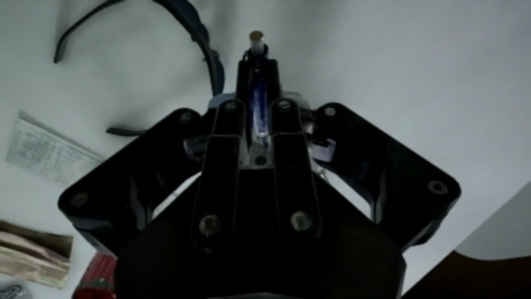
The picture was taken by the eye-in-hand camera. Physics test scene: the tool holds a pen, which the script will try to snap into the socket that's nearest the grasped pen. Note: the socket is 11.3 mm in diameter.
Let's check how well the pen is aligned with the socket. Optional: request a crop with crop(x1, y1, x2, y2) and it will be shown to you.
crop(210, 100, 320, 210)
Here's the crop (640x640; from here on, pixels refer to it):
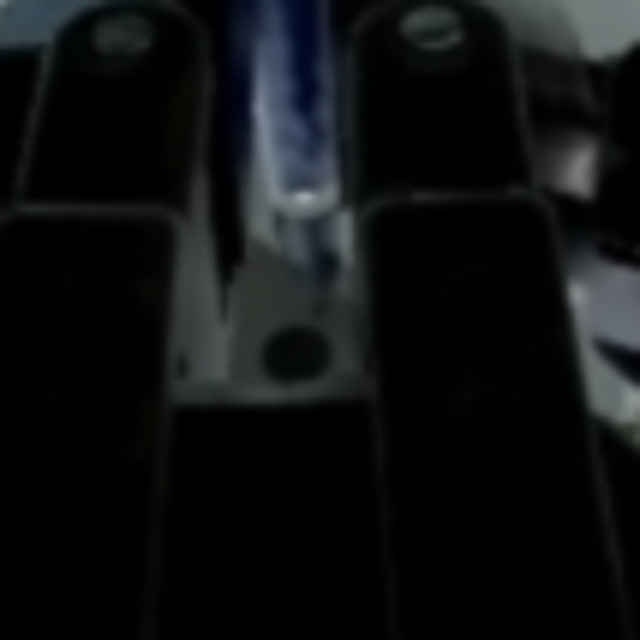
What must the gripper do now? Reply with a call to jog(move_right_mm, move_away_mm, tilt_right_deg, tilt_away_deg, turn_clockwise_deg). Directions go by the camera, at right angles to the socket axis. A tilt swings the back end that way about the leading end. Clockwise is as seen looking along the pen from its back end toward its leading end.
jog(-4.5, -4.3, -1, 16, 0)
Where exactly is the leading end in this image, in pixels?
x=318, y=314
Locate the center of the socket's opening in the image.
x=296, y=355
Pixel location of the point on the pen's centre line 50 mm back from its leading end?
x=308, y=169
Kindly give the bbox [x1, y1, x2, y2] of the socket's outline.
[260, 326, 332, 385]
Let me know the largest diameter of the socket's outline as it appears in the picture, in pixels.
73 px
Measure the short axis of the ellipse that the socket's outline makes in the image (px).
59 px
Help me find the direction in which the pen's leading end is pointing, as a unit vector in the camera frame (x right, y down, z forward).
[0.03, 0.38, 0.92]
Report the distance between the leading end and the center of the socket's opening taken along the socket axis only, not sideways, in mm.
3.6 mm
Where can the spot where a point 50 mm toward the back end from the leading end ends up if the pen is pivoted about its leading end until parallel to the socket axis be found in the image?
x=284, y=84
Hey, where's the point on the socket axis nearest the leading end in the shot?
x=294, y=341
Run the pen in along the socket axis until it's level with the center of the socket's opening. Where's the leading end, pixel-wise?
x=321, y=328
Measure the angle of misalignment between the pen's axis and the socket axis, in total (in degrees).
16.3°
